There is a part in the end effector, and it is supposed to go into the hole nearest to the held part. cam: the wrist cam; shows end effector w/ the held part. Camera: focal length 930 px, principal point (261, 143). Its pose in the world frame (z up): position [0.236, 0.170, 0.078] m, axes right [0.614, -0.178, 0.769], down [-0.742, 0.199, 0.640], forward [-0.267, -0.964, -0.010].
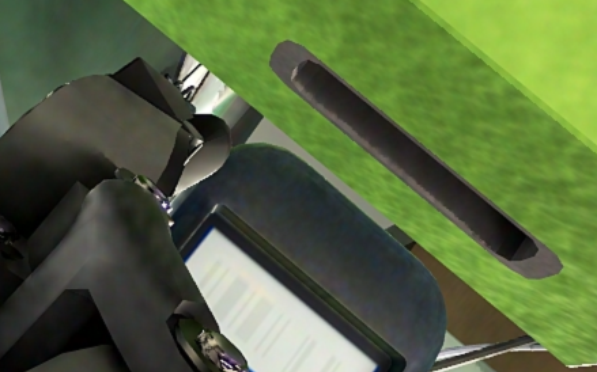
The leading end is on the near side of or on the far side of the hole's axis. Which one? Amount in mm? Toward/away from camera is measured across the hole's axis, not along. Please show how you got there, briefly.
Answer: Leading end at (357, 211), hole at (411, 163)
Gap along the axis ≈ 14.7 mm
Pushed straight in, it lands at (403, 152)
Its miss has a component of 4.1 px to the near side
Scale that way ≈ 2.28 px/mm
Offset = 4.1 / 2.28 = 1.8 mm
Final answer: near side, 1.8 mm
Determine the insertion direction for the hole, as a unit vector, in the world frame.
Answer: [0.81, -0.58, 0.00]
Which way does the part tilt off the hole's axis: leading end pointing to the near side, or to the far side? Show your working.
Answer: If it were straight, the part would be seen about 70° from end-on
It's seen about 75° from end-on
Its rear end leans 75 - 70 = 5° to the far side, so its leading end points to the near side
Final answer: near side
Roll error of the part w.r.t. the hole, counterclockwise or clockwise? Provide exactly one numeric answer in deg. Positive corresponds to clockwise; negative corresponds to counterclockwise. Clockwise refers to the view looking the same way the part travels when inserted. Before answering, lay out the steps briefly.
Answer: Across its leading end, its midline runs from (275, 140) to (437, 280)
Matched to the hole, that would run from (272, 142) to (443, 279)
So it's rolled about 8° clockwise
Final answer: 8
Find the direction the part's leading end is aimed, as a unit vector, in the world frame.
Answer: [0.86, -0.51, -0.02]
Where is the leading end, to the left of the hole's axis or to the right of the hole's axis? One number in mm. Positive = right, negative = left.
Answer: -2.4
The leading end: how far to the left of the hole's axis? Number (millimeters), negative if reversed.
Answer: 2.4
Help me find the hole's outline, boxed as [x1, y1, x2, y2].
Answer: [286, 53, 547, 264]
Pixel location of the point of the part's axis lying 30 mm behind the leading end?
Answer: (255, 346)
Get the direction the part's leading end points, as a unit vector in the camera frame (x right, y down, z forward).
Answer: [0.61, -0.75, 0.26]
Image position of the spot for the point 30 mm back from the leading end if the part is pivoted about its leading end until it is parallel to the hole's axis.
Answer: (256, 344)
